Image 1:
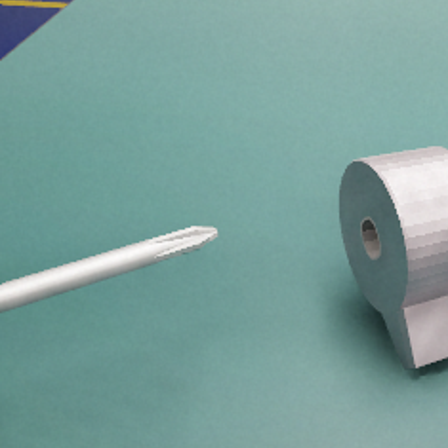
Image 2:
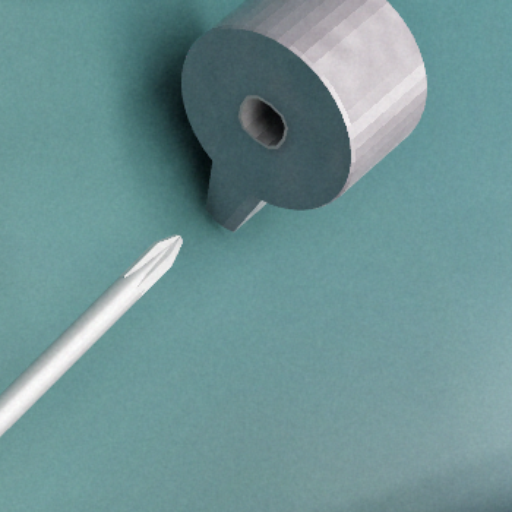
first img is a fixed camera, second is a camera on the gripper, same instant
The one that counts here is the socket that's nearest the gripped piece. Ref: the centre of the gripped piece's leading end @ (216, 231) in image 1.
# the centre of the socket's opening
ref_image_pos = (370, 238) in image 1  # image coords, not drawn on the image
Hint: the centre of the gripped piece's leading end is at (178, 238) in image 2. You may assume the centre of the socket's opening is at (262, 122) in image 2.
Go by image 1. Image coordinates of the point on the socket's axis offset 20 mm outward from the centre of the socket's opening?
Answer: (275, 260)
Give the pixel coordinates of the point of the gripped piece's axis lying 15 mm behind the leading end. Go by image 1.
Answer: (125, 259)
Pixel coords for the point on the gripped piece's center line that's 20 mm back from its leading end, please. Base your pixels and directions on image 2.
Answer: (86, 329)
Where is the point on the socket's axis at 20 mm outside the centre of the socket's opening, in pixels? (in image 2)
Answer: (178, 192)
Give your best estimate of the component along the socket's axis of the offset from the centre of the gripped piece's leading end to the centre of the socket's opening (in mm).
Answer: 30 mm
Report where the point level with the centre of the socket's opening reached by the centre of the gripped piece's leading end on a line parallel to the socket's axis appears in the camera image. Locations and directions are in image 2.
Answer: (311, 124)
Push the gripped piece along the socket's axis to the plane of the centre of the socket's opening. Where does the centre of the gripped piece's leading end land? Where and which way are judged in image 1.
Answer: (374, 200)
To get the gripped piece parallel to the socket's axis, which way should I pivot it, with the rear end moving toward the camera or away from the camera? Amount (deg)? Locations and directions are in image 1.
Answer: away, 3°
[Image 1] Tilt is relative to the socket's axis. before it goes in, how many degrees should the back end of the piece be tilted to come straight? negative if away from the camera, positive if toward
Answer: -3°
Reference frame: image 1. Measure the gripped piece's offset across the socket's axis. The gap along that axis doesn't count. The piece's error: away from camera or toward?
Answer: Toward the camera.
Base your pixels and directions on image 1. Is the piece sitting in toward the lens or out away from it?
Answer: in
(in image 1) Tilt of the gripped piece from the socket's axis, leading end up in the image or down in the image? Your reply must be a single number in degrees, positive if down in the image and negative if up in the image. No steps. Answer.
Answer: -6
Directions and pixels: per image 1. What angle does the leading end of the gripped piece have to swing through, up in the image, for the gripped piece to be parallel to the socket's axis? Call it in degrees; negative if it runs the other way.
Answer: -6
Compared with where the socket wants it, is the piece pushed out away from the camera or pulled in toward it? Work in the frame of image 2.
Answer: Pulled in
